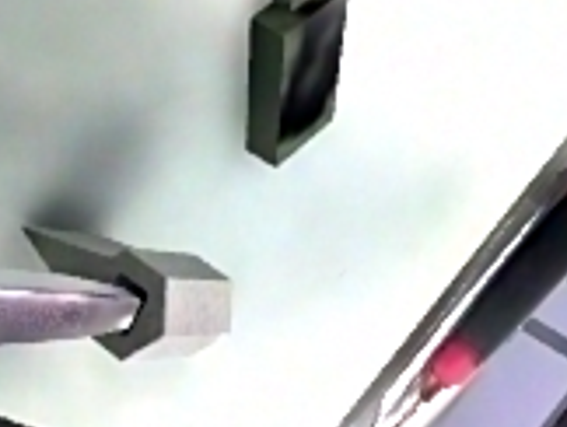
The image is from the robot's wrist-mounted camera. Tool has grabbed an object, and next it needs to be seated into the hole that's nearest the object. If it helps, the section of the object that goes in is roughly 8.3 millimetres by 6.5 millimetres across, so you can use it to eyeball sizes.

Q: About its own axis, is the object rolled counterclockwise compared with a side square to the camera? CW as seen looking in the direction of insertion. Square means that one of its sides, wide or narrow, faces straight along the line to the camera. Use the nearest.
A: No
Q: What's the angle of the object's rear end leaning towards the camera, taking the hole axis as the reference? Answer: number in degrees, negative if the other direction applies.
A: 0.3
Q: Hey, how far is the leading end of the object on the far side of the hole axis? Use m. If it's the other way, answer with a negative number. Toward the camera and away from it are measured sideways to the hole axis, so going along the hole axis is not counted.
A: -0.004
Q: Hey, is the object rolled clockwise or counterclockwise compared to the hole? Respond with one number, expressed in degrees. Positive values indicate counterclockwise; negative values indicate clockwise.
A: 3.8
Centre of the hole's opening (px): (122, 305)
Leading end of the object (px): (124, 308)
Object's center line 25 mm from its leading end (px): (32, 307)
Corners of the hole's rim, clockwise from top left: (119, 271), (149, 294), (125, 338), (96, 315)
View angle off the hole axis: 33.5 degrees
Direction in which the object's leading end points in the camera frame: [0.56, -0.04, 0.83]
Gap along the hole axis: 0.005 m
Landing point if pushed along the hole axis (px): (140, 308)
